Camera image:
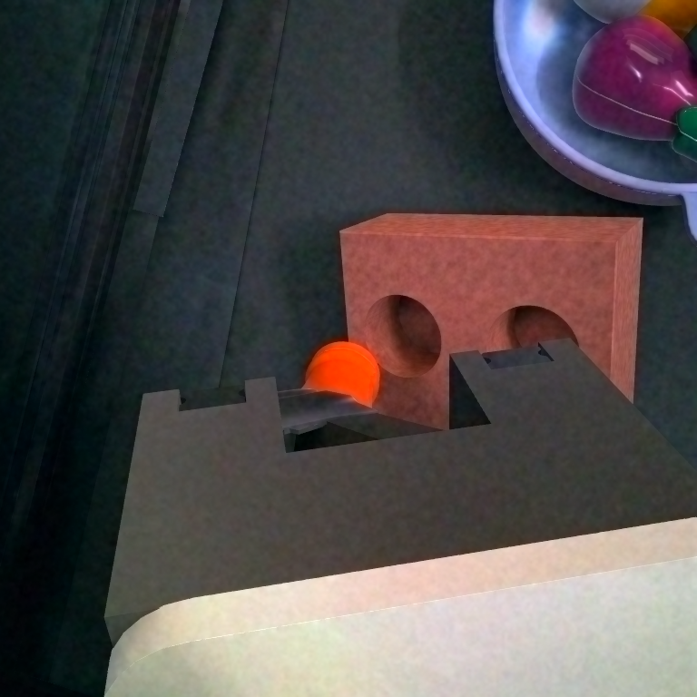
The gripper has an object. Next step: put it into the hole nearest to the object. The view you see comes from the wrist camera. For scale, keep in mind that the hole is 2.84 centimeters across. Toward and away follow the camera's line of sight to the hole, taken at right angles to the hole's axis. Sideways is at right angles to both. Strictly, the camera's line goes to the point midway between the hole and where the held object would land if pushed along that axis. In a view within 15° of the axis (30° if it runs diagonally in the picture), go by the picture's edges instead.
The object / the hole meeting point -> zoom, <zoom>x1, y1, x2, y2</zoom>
<zoom>290, 230, 490, 430</zoom>
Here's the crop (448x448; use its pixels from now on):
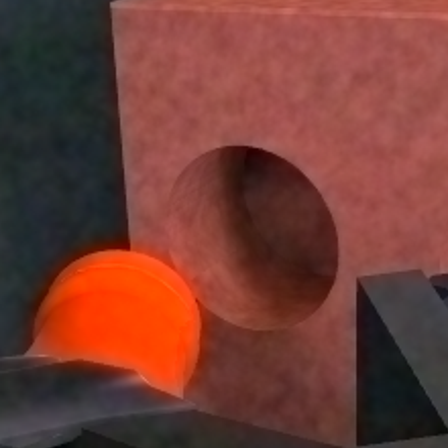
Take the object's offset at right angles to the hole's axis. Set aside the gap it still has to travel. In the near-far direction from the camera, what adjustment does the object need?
Move it farther from the camera.
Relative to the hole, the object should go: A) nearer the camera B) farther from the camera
B
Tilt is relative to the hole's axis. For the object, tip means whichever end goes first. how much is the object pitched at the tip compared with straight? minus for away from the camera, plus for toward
-14°
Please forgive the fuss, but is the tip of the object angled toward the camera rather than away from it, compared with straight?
No
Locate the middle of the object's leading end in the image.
(123, 317)
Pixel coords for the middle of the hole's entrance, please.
(249, 239)
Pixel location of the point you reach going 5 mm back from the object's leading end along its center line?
(117, 336)
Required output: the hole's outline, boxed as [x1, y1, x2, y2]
[165, 145, 338, 330]
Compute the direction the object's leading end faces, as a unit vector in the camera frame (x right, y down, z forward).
[0.15, -0.46, 0.88]
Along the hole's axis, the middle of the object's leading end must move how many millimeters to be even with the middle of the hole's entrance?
36.7 mm
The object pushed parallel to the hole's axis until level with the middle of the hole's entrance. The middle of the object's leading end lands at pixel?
(254, 230)
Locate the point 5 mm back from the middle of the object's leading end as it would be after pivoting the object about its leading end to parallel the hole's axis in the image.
(102, 330)
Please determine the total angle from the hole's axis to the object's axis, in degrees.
23
